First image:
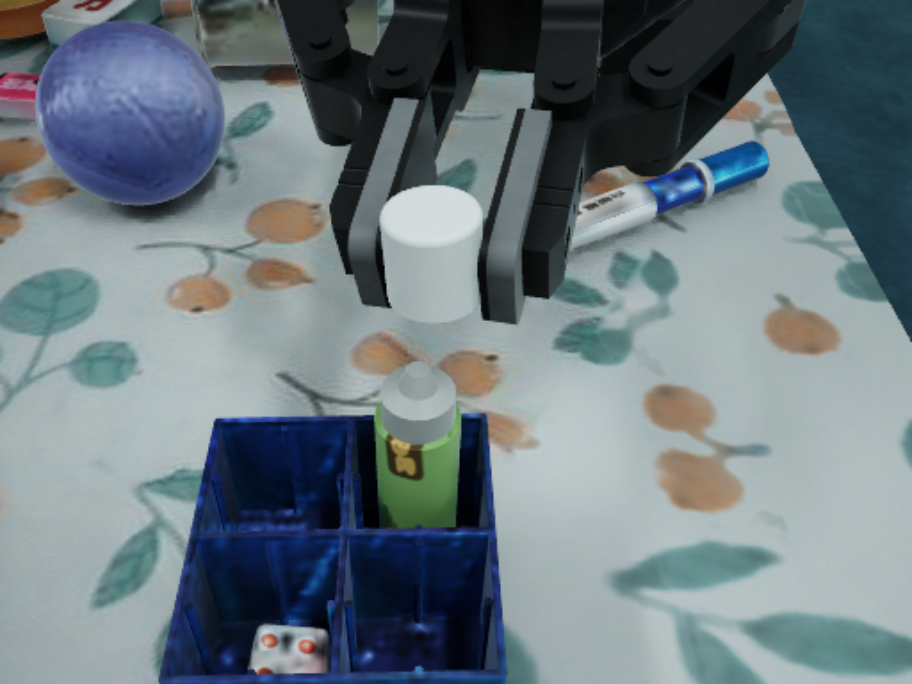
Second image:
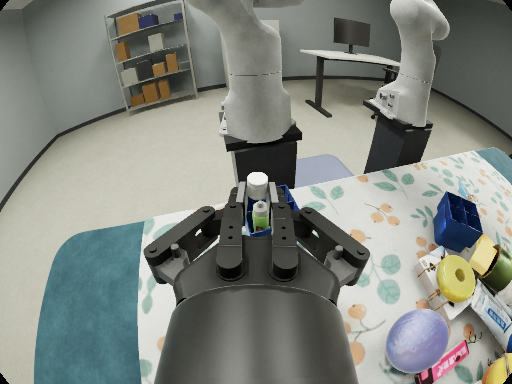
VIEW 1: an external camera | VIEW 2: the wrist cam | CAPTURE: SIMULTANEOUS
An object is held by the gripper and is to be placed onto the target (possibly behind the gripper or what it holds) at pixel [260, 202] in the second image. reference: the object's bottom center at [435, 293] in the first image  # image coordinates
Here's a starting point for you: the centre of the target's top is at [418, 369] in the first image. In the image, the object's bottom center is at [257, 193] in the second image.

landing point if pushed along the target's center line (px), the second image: [258, 205]
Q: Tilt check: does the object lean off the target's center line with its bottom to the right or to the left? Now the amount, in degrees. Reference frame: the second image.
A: left, 4°
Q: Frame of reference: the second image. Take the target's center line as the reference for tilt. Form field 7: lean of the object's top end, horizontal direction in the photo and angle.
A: Right, 4°
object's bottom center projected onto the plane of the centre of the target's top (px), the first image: [434, 353]
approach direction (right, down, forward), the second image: [0.06, 0.74, 0.67]
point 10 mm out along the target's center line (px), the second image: [259, 194]
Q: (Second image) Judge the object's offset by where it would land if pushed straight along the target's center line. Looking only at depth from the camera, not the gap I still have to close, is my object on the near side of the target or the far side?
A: It's on the near side.
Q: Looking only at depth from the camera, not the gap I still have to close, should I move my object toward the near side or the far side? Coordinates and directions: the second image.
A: Toward the far side.
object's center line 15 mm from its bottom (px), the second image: [257, 180]
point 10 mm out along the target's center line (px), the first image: [418, 332]
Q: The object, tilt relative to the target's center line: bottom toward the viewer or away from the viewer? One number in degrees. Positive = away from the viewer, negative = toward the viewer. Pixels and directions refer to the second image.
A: 1
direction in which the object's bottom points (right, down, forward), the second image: [-0.01, 0.73, 0.69]
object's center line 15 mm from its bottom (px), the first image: [431, 226]
